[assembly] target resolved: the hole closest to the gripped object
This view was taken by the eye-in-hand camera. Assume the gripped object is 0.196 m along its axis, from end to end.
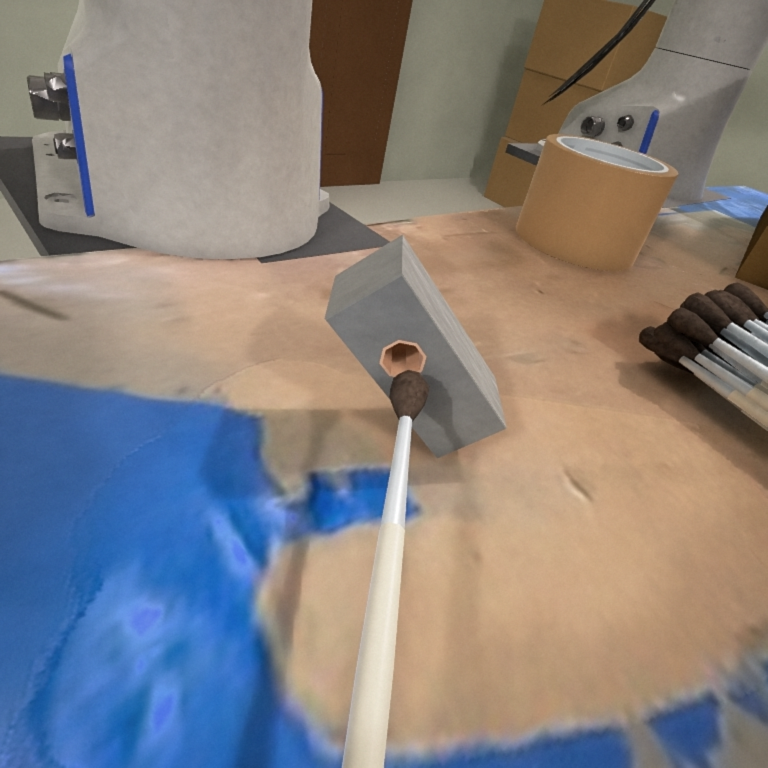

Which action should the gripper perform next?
Swing the gripped object's tail end 5° right and 3° towards the camera, pivoting on its leading end. Move the gripped object 3 mm left and 2 mm towards the camera. Then slide it straight in.

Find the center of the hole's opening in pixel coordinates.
(402, 360)

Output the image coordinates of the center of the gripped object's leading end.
(410, 377)

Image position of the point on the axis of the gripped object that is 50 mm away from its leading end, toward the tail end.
(395, 503)

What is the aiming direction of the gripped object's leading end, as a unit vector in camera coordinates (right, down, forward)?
[0.12, -0.63, 0.76]

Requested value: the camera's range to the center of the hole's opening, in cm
17.7 cm

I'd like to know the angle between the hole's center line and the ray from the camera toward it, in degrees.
34°

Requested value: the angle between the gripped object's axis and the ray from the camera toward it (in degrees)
39°

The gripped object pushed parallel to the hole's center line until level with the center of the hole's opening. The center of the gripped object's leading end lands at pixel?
(410, 364)

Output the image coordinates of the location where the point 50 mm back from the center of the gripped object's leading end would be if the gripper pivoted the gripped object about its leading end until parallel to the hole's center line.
(412, 496)

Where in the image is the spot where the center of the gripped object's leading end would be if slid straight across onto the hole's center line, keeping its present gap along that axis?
(402, 373)

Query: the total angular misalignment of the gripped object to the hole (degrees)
6°
